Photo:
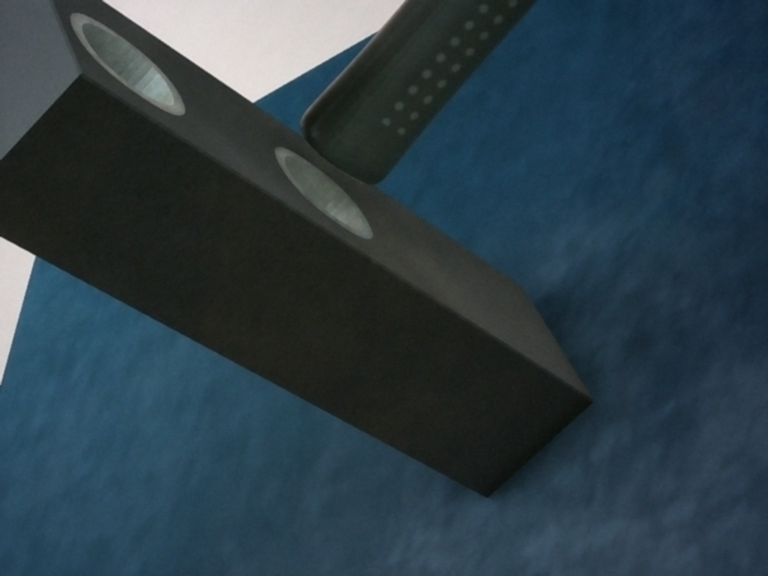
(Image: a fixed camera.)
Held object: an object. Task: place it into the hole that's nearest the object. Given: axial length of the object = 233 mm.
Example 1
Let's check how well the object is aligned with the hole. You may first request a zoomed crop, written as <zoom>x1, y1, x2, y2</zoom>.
<zoom>190, 0, 530, 340</zoom>
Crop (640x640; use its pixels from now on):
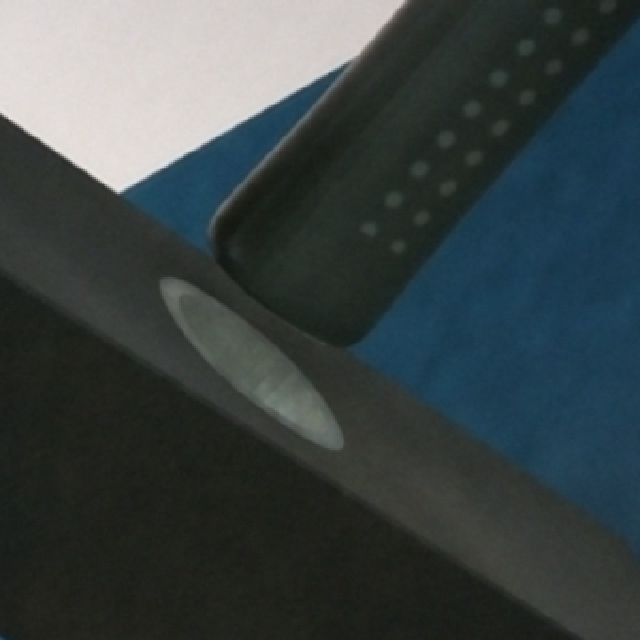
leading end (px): [273, 295]
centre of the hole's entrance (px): [252, 363]
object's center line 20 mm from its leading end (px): [383, 169]
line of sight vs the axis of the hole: 75.5°
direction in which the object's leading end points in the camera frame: [-0.65, 0.71, 0.28]
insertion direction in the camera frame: [-0.69, 0.67, 0.26]
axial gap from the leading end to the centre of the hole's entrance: 8.0 mm
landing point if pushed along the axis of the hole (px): [227, 341]
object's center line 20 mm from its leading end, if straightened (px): [391, 176]
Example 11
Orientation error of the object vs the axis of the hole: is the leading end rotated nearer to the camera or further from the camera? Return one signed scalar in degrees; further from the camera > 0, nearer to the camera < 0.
0.8
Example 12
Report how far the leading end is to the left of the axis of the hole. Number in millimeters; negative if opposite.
3.9
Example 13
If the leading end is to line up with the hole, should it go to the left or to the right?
right
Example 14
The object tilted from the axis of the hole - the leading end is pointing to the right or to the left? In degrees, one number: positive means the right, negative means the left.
3.6
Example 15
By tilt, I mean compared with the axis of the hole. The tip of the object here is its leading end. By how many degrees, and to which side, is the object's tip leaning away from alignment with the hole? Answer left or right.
3.6 degrees, right
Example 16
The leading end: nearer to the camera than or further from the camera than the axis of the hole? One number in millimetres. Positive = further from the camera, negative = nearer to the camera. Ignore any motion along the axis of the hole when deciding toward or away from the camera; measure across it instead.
-1.2
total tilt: 3.7°
